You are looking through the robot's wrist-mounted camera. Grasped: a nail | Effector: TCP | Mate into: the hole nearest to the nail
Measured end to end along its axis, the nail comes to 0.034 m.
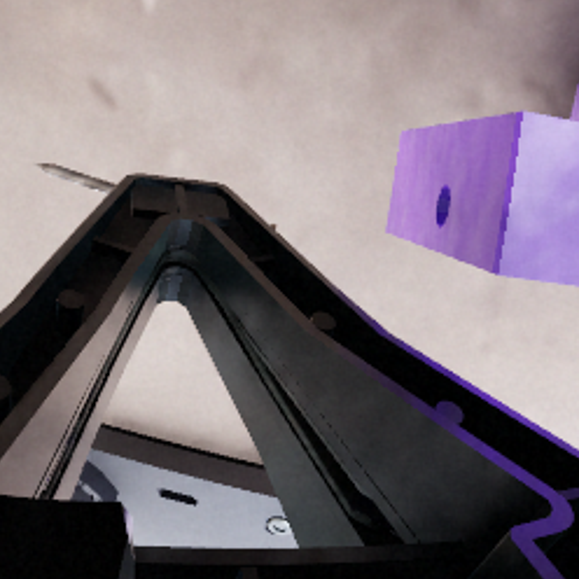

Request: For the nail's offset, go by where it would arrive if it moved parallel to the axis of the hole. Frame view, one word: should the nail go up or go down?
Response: up

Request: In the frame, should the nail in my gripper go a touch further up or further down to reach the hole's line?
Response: up

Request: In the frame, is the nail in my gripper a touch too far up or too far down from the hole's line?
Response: down

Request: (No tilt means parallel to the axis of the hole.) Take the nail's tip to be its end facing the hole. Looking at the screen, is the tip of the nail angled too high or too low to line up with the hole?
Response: Too low

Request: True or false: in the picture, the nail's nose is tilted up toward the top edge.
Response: False

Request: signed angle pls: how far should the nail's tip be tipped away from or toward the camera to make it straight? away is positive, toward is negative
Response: +4°

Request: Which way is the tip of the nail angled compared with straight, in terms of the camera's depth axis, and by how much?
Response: Toward the camera, 4°

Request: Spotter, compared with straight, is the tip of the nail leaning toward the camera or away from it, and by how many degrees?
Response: Toward the camera, 4°
